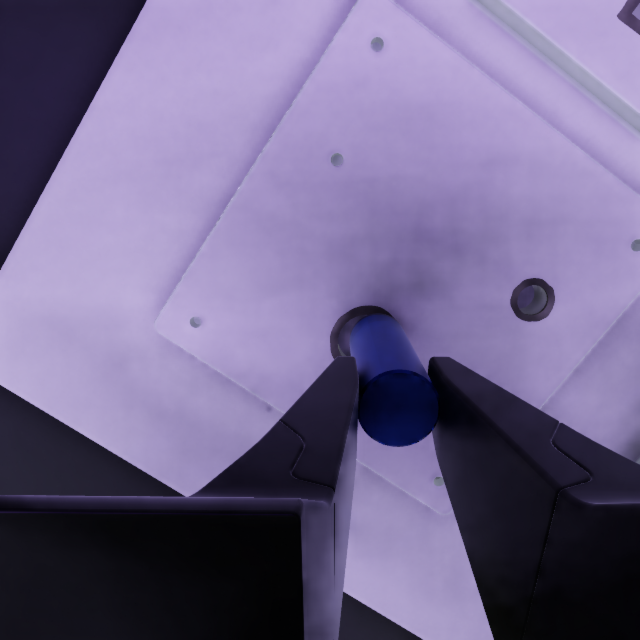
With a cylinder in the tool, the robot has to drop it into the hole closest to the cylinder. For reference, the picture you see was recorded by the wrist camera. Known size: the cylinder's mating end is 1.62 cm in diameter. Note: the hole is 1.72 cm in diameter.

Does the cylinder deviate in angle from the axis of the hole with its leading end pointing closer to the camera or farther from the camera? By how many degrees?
0°
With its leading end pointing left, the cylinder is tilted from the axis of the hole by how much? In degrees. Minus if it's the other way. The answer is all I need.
-1
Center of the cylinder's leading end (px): (377,340)
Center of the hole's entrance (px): (366,342)
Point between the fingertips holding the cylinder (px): (383,378)
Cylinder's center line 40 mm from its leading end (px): (392,390)
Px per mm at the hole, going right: 3.4
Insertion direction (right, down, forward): [0.01, -0.23, 0.97]
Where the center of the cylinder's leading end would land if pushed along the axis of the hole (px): (376,338)
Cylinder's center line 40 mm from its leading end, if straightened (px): (396,390)
